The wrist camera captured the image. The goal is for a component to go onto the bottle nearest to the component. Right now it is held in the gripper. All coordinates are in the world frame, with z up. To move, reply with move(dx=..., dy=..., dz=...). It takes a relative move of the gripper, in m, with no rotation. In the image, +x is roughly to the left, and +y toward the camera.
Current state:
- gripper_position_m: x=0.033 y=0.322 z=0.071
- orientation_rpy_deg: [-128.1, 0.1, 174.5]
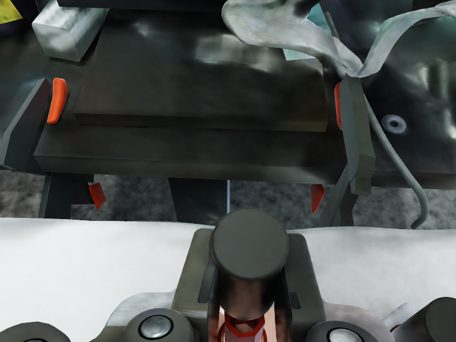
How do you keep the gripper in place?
move(dx=0.000, dy=0.000, dz=0.000)

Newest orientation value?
[-128.1, 0.1, 174.5]

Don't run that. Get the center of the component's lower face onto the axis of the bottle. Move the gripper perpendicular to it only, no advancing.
move(dx=0.000, dy=0.004, dz=0.000)
